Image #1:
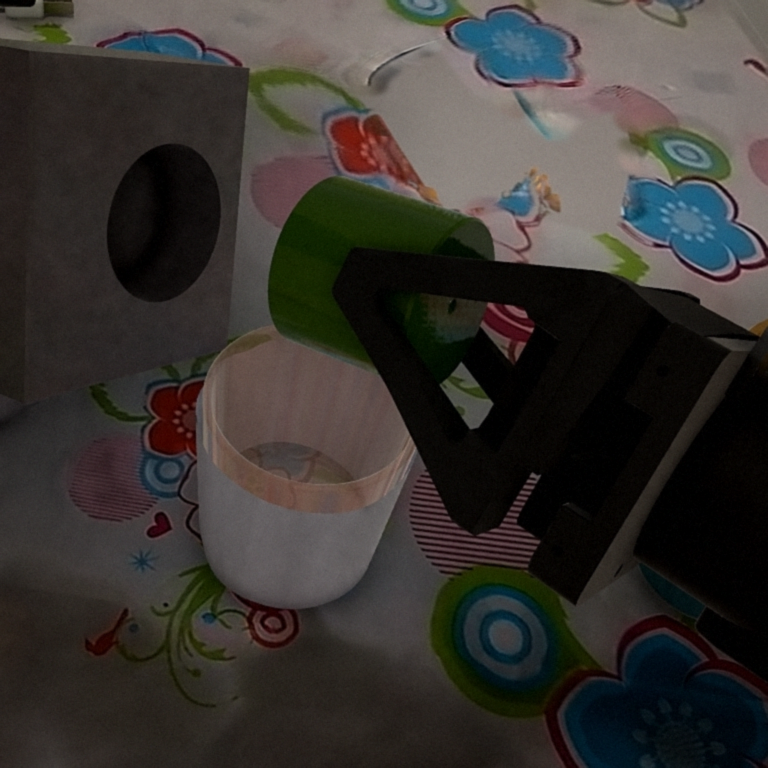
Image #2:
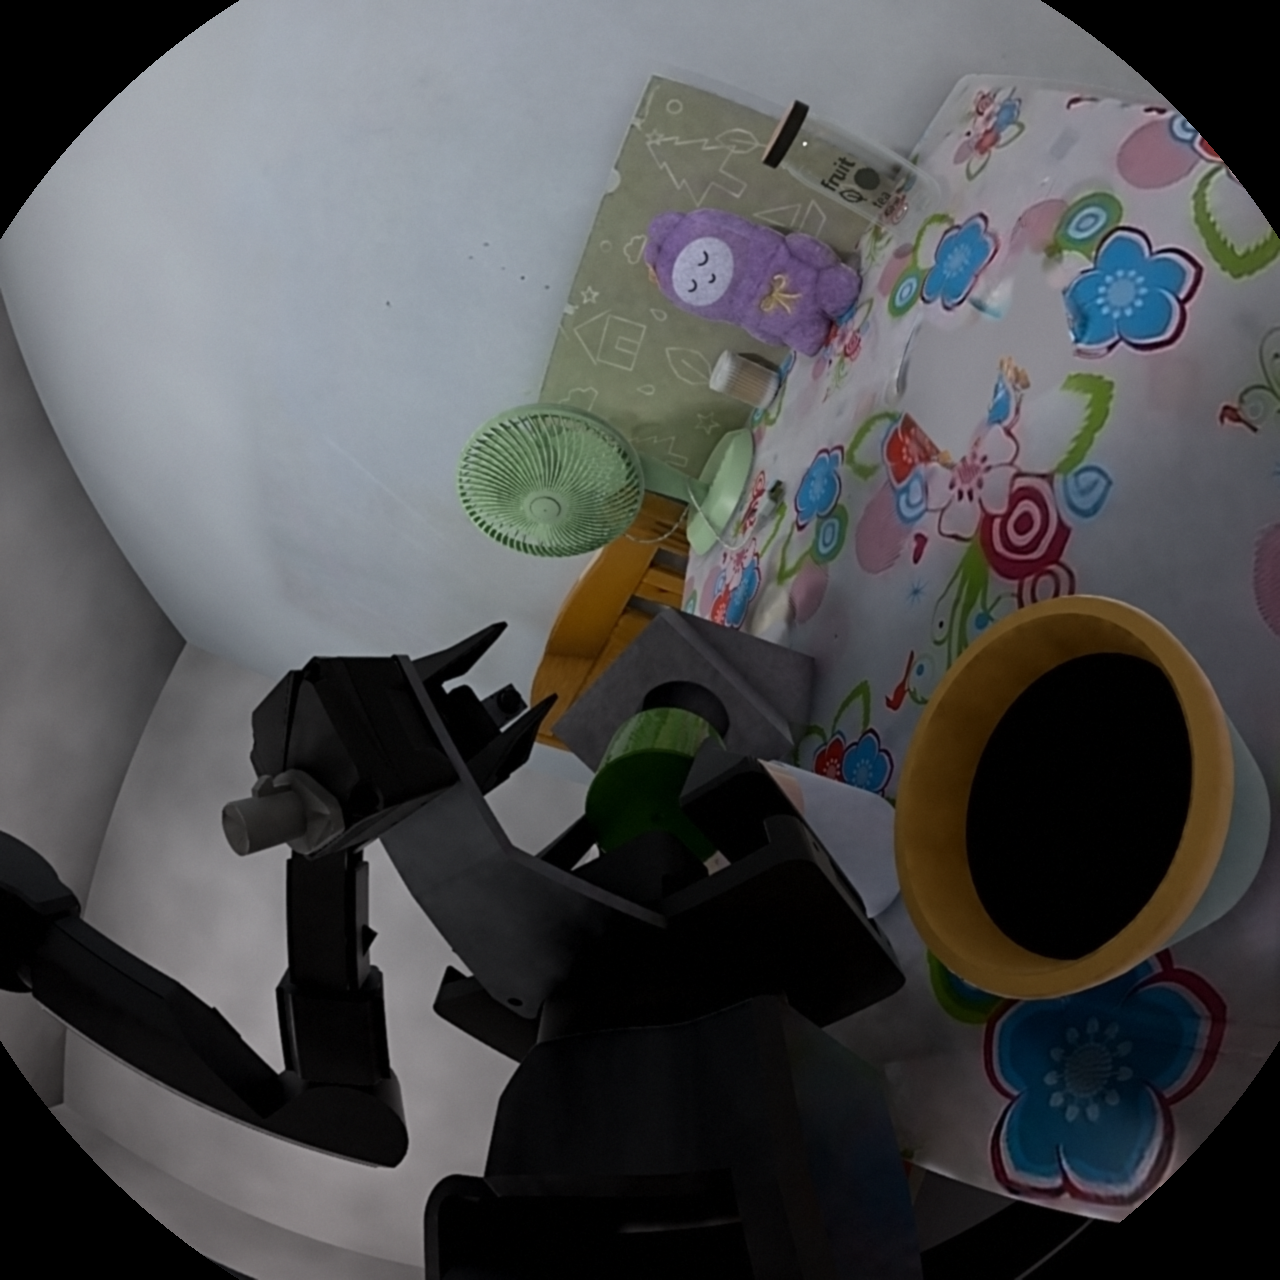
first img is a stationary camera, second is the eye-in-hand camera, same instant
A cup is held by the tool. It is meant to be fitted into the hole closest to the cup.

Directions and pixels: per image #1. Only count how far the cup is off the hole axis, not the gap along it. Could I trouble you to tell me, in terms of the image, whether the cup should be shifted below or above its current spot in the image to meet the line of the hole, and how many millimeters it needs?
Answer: Below, 1 mm
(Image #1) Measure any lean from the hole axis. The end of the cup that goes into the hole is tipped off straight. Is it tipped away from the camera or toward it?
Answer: toward
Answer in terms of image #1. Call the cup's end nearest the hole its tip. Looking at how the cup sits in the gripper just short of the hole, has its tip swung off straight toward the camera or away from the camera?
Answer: Its tip has swung 2° toward the camera.
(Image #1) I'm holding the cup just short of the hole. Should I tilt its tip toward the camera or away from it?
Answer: Away from the camera.
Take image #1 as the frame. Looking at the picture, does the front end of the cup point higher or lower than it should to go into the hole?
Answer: higher
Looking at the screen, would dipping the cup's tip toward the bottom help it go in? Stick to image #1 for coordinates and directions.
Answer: Yes
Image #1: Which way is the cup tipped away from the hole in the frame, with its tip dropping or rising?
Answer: rising
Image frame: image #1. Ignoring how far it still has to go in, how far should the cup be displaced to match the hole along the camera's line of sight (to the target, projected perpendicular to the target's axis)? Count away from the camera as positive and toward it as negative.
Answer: -2 mm
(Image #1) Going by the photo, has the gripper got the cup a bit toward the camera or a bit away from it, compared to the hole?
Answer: A bit away from the camera, 2 mm.
